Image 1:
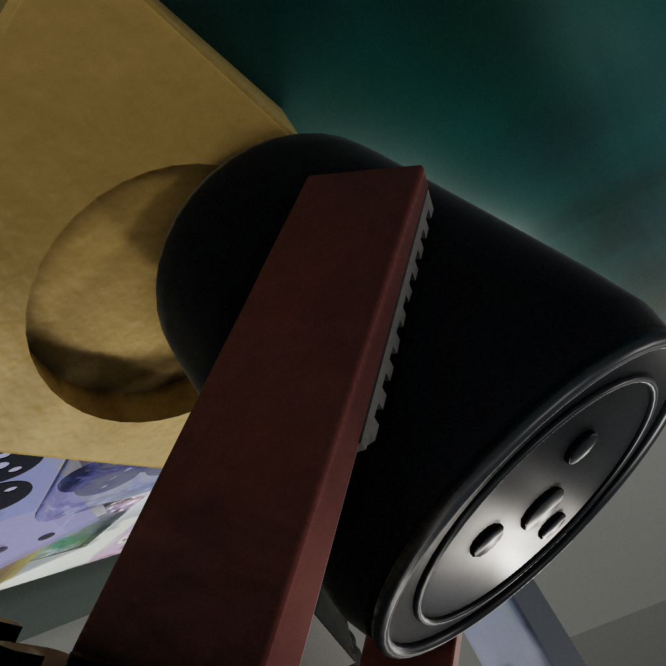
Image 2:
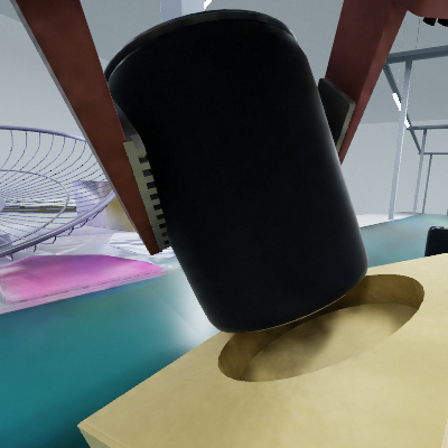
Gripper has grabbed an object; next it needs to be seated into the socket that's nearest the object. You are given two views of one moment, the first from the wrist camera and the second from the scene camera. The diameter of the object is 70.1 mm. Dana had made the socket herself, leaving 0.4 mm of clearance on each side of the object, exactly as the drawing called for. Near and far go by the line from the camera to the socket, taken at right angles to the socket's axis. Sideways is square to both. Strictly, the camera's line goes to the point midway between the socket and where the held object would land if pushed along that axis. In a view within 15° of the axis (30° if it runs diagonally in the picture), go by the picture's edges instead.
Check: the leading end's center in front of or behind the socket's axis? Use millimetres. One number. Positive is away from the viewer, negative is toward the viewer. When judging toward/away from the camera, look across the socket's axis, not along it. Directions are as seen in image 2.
+25.4
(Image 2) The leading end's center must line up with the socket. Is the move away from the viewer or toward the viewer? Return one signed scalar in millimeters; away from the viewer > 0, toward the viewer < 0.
-25.4
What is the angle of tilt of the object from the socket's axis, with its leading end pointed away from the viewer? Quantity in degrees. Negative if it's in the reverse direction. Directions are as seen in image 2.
+4
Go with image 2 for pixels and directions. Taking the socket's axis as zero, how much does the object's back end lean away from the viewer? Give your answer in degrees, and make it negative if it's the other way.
-4
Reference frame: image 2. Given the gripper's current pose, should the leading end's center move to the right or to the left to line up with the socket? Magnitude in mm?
6.2 mm right
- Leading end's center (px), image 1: x=284, y=265
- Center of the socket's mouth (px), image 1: x=187, y=307
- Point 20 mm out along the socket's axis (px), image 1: x=226, y=350
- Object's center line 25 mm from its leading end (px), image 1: x=337, y=315
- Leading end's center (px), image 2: x=292, y=292
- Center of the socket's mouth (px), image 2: x=318, y=314
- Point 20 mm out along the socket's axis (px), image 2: x=298, y=260
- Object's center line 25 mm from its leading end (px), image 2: x=271, y=237
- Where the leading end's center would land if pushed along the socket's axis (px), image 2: x=296, y=302
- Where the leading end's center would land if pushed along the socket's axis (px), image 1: x=274, y=257
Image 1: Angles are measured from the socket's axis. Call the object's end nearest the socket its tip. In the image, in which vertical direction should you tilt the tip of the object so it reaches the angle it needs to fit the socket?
Down
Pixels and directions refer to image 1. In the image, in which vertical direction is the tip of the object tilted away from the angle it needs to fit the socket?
Up
